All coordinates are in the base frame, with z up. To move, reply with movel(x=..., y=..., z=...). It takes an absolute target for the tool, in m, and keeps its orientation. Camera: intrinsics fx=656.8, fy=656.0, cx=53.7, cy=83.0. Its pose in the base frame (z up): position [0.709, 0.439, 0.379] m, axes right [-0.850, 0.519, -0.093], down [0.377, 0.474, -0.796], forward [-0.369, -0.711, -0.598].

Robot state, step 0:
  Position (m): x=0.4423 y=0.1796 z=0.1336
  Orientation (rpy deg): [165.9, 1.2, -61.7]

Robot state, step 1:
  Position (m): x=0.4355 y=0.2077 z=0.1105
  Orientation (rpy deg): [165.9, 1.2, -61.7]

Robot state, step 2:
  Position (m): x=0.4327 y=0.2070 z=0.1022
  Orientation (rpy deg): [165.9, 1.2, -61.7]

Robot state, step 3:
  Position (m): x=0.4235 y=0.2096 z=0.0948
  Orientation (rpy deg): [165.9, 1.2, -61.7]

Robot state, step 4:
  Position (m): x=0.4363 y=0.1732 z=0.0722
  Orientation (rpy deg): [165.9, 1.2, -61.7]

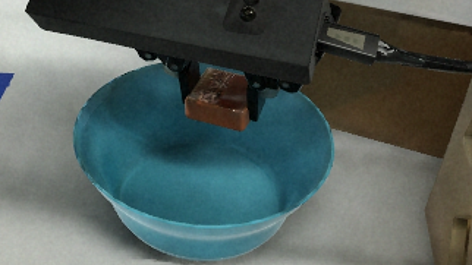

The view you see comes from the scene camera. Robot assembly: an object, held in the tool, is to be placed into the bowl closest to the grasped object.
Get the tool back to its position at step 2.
movel(x=0.4327, y=0.2070, z=0.1022)
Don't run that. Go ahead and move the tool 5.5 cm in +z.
movel(x=0.4363, y=0.1732, z=0.1272)
